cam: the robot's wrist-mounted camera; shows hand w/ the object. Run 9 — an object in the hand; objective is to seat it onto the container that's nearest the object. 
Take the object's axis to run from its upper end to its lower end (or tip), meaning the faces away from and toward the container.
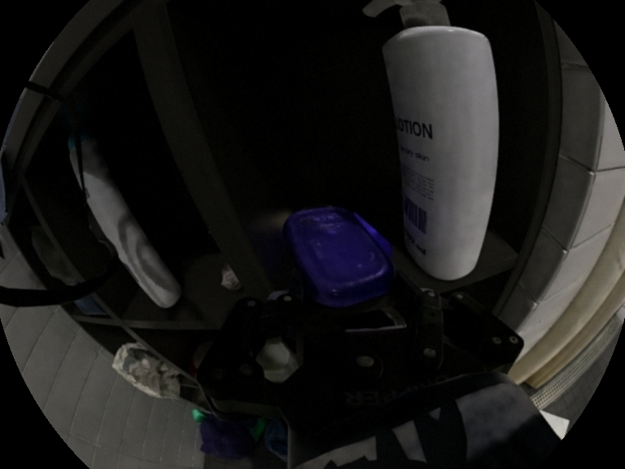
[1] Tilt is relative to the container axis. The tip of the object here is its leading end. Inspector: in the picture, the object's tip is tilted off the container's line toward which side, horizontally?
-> Left

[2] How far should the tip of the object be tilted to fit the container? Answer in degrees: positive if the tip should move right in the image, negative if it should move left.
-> +15.7°

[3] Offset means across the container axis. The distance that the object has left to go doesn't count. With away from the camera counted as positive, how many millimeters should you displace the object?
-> 31.8 mm

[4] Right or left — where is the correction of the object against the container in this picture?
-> Right

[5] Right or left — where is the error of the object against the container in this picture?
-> Left

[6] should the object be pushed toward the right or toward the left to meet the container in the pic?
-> toward the right

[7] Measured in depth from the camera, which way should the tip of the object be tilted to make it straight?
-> Toward the camera

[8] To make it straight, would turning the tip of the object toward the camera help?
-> Yes
